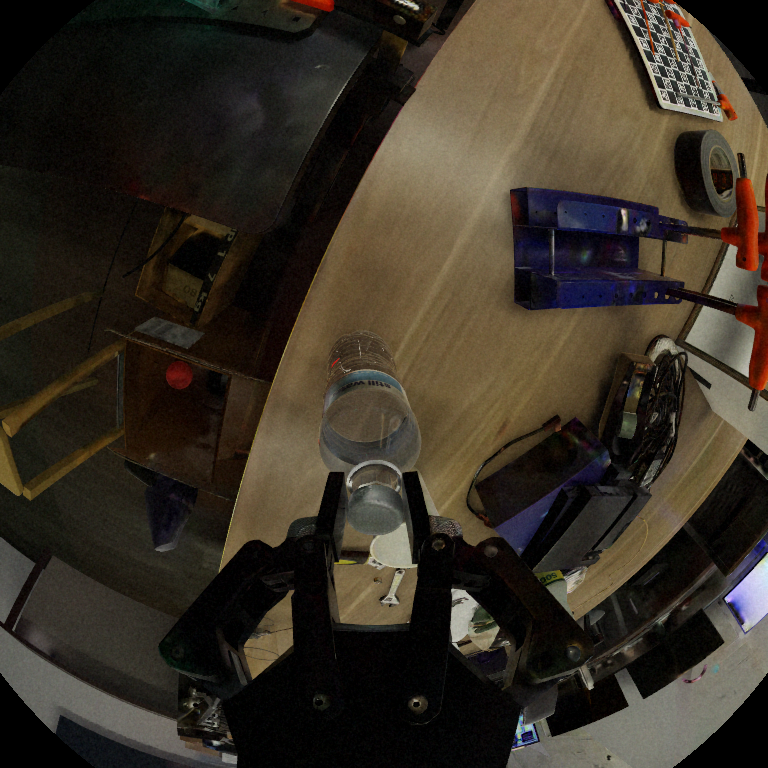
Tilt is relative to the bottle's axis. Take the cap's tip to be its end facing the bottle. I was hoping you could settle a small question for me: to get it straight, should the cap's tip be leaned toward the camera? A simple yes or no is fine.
No
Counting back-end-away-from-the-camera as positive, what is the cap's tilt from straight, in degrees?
3 degrees
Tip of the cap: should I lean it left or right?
Left.
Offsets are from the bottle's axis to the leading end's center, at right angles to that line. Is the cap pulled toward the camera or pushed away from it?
pulled
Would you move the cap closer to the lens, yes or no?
No
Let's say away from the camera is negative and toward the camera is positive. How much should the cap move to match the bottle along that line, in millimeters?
-3.4 mm
